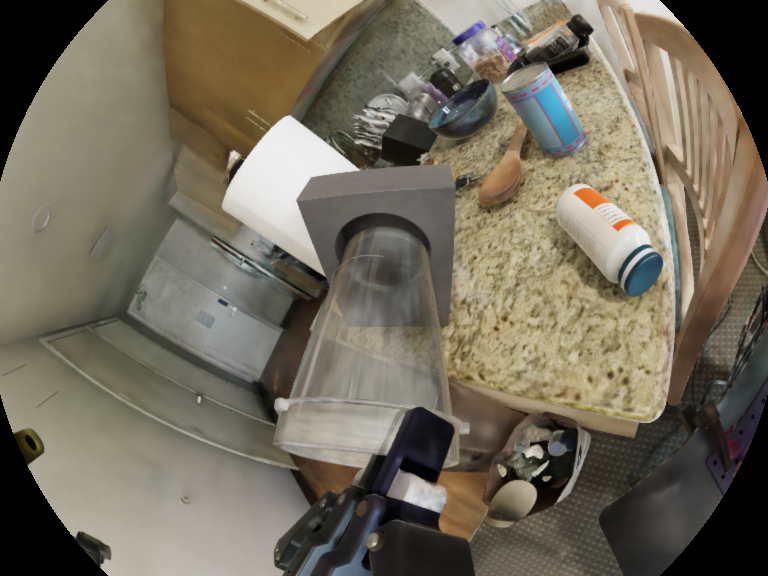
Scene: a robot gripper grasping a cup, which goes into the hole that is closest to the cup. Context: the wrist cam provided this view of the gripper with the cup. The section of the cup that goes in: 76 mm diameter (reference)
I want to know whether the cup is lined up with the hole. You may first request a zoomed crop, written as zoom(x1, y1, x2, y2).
zoom(210, 90, 610, 490)
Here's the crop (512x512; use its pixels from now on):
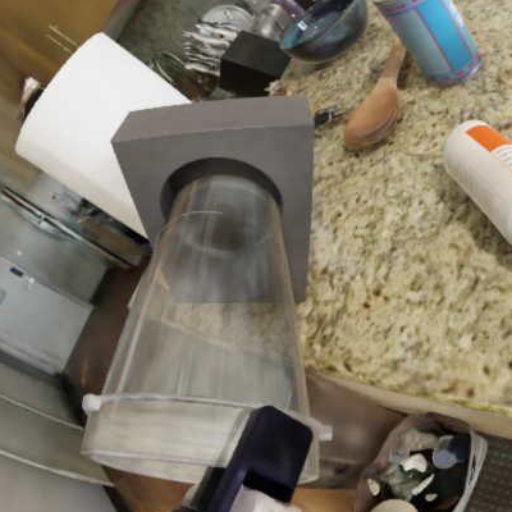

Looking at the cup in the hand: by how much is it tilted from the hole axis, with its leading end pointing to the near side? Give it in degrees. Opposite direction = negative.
0

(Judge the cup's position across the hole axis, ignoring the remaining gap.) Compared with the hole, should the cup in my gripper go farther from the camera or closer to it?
It should go closer to the camera.

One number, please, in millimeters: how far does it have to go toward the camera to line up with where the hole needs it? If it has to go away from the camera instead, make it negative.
+3.6 mm
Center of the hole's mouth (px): (220, 209)
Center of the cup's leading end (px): (225, 216)
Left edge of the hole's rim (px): (159, 202)
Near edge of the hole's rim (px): (227, 157)
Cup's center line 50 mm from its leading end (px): (219, 275)
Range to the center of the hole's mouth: 23.2 cm
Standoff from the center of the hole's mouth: 2.1 mm
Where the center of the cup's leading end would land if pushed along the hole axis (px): (225, 214)
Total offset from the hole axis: 5.0 mm
